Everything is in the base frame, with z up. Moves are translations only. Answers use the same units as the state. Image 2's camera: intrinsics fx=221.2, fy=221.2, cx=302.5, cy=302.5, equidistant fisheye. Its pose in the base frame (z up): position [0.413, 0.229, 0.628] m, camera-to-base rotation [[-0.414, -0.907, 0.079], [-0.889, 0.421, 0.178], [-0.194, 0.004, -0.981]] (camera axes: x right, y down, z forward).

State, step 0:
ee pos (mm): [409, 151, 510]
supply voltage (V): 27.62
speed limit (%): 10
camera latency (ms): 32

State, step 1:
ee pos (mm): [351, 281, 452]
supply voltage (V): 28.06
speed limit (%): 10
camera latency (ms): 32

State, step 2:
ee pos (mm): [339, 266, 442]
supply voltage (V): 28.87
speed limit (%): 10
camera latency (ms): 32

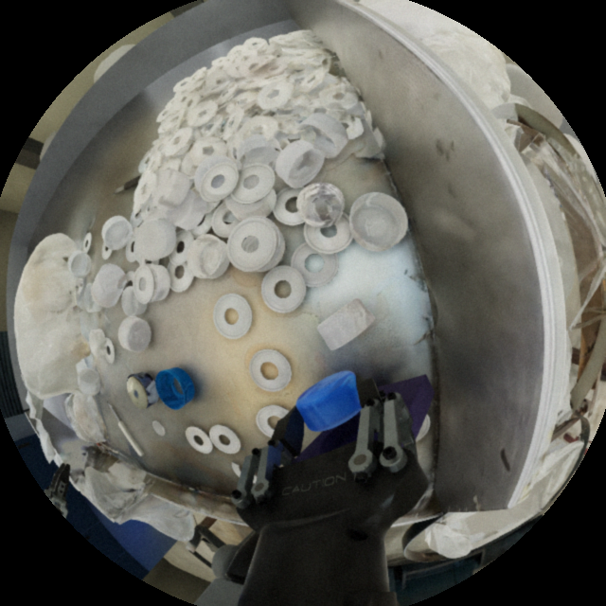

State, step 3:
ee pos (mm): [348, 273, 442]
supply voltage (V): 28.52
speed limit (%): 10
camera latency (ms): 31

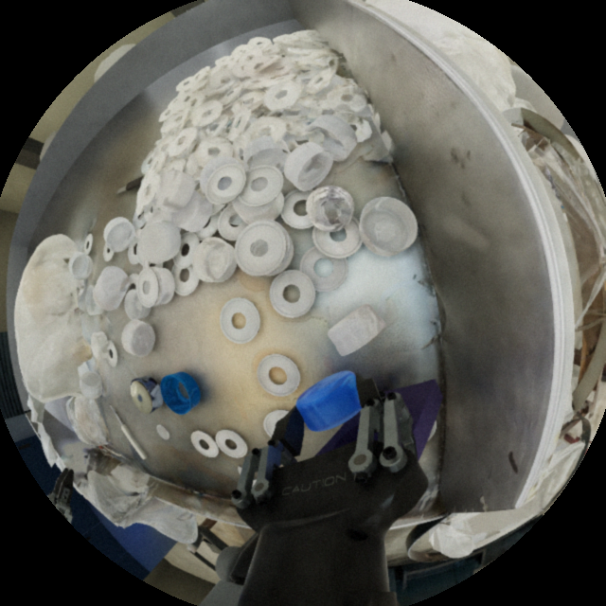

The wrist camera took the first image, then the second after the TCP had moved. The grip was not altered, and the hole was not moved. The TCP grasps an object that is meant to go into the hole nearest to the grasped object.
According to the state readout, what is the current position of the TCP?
[348, 273, 442]

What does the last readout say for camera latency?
31 ms

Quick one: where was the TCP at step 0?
[409, 151, 510]
